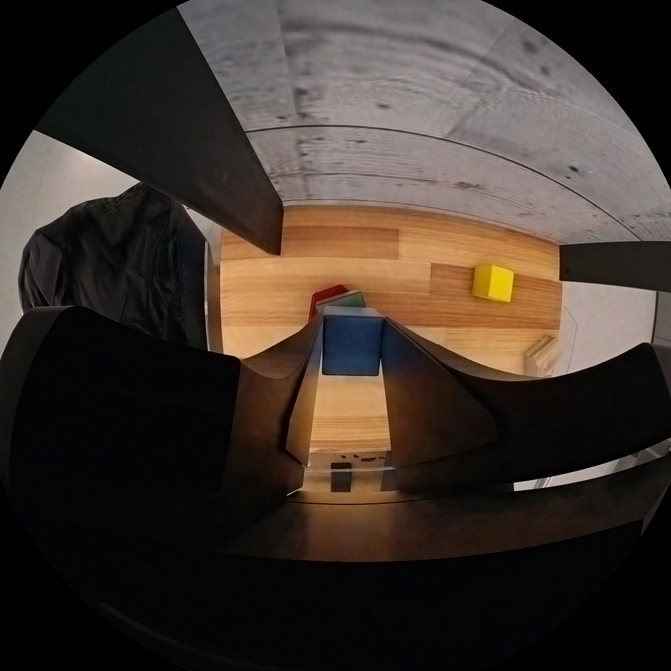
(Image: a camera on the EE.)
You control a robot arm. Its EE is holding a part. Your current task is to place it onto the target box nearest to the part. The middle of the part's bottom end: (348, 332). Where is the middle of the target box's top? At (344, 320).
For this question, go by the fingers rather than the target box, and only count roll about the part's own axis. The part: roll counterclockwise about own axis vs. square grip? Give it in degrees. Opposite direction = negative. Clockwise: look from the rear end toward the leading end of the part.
1

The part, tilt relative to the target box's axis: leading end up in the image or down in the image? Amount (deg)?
4 degrees up

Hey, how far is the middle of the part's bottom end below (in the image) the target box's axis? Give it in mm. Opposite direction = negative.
6

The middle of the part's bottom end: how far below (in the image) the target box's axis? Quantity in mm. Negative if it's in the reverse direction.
6

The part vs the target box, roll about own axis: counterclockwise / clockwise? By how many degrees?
19 degrees clockwise

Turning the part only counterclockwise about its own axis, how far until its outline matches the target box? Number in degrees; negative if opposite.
19

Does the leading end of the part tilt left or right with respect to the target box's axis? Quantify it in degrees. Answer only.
1 degree right

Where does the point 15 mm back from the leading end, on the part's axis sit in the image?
(350, 340)

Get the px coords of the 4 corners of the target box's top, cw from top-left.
(313, 305), (361, 290), (374, 336), (328, 350)

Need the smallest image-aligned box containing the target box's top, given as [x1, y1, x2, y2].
[313, 290, 374, 350]

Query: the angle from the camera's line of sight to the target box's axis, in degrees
9

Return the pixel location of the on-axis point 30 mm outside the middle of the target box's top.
(349, 330)

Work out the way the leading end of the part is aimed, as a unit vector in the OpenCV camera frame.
[-0.02, -0.27, 0.96]

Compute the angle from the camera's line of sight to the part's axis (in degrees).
16

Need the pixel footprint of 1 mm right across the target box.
1.7

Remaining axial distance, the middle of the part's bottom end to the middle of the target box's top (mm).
Can't tell exactly when looking along the axis: probably 0 to 13 mm. A look from the side would settle it.

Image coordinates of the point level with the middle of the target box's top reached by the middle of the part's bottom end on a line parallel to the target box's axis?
(347, 330)

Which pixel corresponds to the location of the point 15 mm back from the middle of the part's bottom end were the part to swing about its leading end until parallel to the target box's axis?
(350, 338)

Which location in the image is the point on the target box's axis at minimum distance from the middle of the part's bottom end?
(345, 322)
